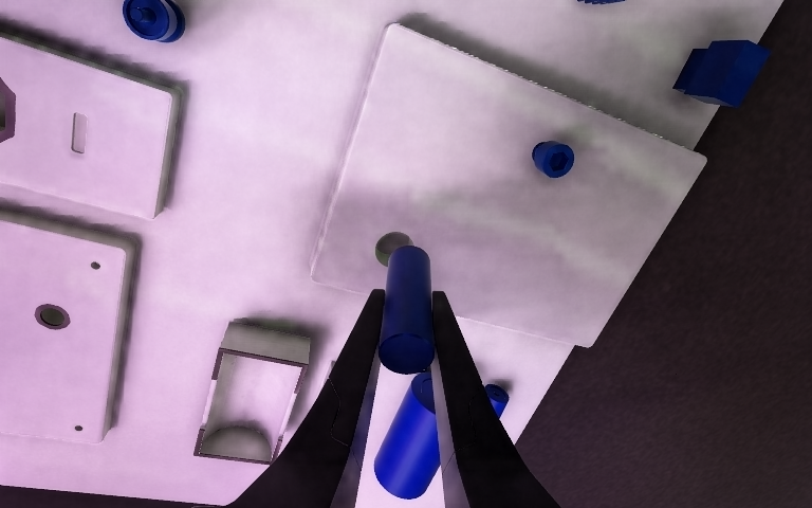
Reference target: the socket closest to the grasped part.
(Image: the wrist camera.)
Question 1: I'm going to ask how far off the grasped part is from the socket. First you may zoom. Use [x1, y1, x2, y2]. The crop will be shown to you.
[300, 170, 520, 390]
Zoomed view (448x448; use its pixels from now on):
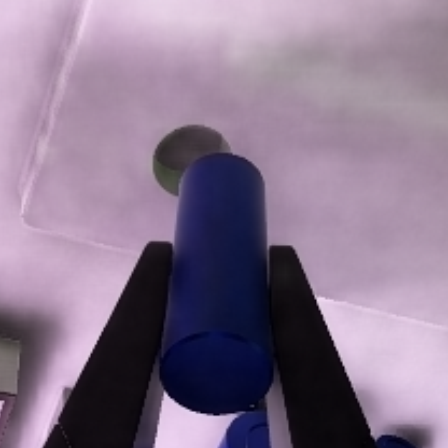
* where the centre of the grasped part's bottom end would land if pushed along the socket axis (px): (206, 143)
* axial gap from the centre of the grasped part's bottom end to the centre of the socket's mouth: 0.0214 m
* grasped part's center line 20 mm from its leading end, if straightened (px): (240, 241)
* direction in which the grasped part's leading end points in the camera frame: [0.02, -0.52, 0.85]
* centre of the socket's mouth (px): (193, 162)
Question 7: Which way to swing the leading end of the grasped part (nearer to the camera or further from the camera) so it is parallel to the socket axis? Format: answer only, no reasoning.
further
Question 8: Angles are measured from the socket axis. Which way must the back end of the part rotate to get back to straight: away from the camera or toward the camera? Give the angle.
Toward the camera, 3°
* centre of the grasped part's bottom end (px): (222, 188)
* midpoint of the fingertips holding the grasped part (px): (212, 257)
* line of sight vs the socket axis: 26 deg
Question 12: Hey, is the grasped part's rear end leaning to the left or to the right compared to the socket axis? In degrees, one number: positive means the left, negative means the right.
11
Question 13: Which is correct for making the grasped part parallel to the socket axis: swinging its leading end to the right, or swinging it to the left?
left
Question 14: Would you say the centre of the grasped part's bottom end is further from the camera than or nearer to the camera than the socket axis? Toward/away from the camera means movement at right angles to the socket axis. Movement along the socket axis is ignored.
nearer
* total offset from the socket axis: 0.0052 m
